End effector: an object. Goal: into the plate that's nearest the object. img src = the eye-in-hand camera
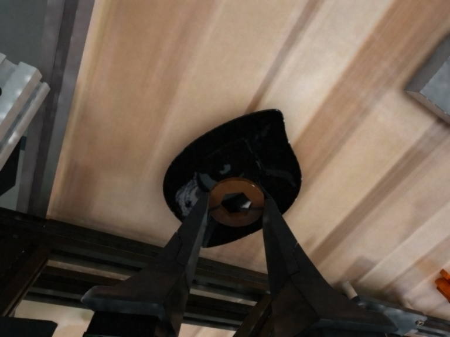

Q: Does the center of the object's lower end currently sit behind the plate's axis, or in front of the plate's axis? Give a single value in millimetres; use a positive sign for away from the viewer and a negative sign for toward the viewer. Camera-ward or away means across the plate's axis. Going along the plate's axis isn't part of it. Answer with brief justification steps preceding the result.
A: Leading end at (235, 200), plate at (234, 189)
Gap along the axis ≈ 3.4 mm
Pushed straight in, it lands at (235, 197)
Its miss has a component of 8.3 px away from the viewer
Scale that way ≈ 1.21 px/mm
Offset = 8.3 / 1.21 = 6.9 mm
Answer: 6.9
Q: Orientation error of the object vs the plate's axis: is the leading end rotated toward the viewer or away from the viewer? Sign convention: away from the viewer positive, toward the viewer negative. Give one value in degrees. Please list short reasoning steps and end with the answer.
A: Leading end at (235, 200)
10 mm back along its center line: (235, 210)
If it were straight, that would be at (238, 210)
The difference has a component of 0.5 px toward the viewer
At about 1.25 px/mm, that's 0.5 / 1.25 = 0.4 mm
Its rear end leans asin(0.4 / 10) = 2° that way, so its leading end points away from the viewer
Answer: 2
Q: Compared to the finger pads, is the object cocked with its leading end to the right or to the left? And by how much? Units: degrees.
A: Unclear from this view: probably between 9° left and 23° right. A closer look or another angle would help.
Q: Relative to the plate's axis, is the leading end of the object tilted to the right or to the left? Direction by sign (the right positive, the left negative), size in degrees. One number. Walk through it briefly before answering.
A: Leading end at (235, 200)
10 mm back along its center line: (235, 210)
If it were straight, that would be at (238, 210)
The difference has a component of 2.5 px to the left
At about 1.61 px/mm, that's 2.5 / 1.61 = 1.6 mm
Its rear end leans asin(1.6 / 10) = 9° that way, so its leading end points to the right
Answer: 9
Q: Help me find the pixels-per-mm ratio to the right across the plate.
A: 1.5
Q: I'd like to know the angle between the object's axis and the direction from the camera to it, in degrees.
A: 37
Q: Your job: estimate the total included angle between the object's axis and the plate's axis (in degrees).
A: 9
